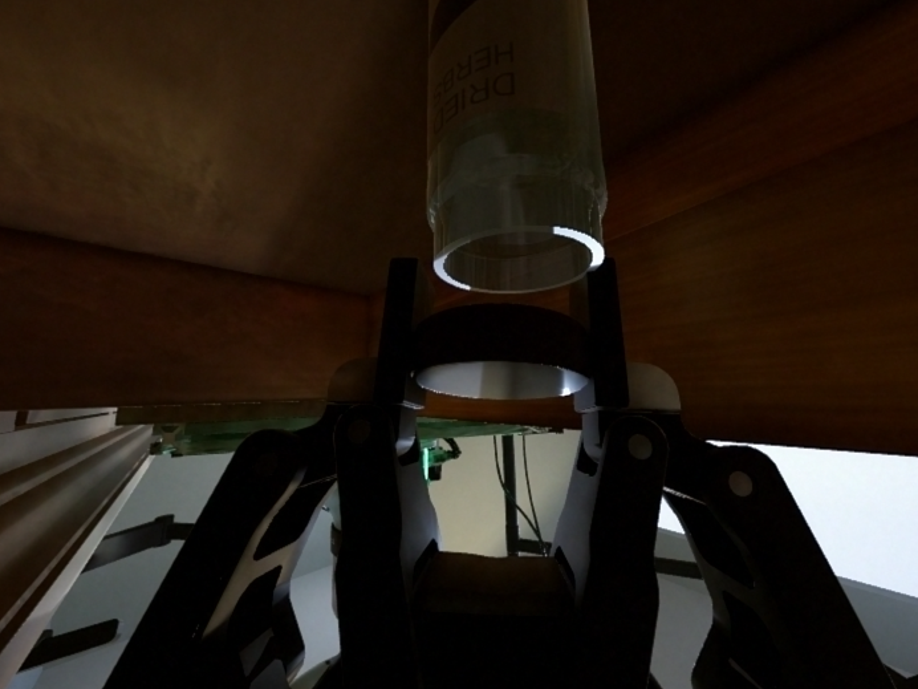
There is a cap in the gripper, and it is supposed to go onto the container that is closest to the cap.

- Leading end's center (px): (500, 339)
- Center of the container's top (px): (517, 268)
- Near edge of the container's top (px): (519, 226)
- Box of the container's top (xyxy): [434, 226, 603, 293]
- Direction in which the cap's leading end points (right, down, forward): [0.03, -0.93, 0.36]
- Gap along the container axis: 14.8 mm
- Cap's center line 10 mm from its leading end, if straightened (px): (501, 377)
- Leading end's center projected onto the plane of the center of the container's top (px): (498, 286)

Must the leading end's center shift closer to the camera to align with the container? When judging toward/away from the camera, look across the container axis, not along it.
Yes

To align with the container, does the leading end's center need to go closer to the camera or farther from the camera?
Closer

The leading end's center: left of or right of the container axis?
Left

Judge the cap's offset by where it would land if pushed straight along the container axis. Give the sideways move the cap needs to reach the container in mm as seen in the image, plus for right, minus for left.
+5.0 mm

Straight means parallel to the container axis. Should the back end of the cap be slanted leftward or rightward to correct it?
It should be slanted rightward.

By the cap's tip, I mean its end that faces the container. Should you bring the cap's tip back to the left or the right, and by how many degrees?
The left, 3°

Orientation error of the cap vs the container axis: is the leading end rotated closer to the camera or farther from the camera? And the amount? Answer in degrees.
Farther, 11°
